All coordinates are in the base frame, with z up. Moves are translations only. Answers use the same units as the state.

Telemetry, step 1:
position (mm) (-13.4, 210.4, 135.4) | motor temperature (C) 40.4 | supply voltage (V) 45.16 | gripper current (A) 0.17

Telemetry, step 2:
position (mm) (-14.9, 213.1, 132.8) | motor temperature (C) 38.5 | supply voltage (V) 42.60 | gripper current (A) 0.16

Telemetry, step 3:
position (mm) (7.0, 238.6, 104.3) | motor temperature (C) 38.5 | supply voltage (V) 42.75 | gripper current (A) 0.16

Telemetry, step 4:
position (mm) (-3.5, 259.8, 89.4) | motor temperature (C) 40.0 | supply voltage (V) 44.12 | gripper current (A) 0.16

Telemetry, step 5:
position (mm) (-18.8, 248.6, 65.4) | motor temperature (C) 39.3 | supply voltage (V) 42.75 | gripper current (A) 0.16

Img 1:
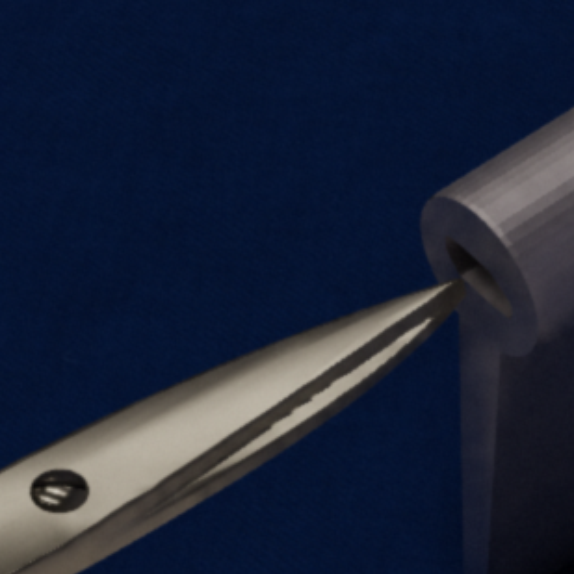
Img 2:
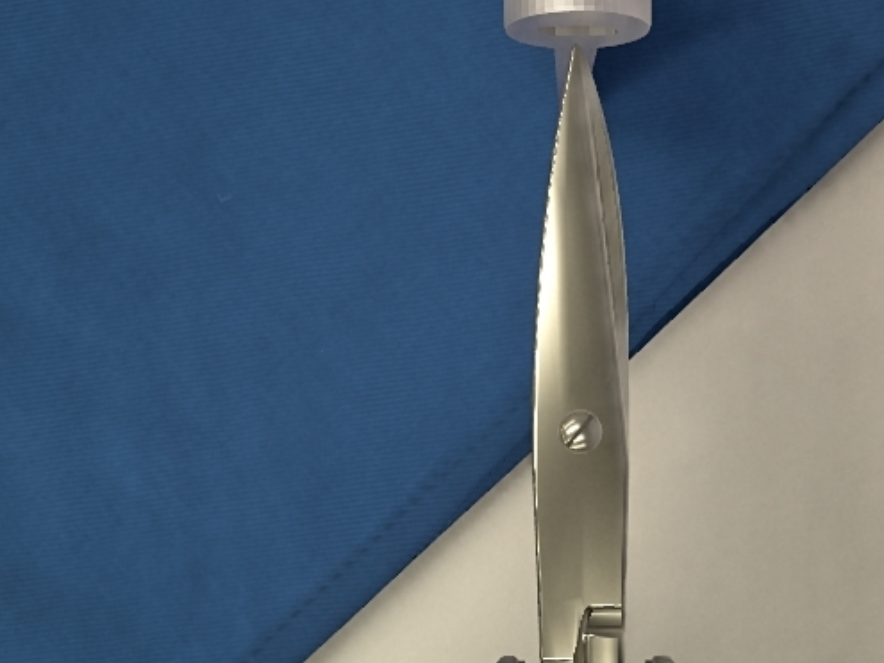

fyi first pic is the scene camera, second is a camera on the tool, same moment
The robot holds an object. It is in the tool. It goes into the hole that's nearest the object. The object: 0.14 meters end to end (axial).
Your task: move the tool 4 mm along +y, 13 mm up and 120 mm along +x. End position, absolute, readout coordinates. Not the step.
(101.2, 252.6, 78.4)
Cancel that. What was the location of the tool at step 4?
(-3.5, 259.8, 89.4)
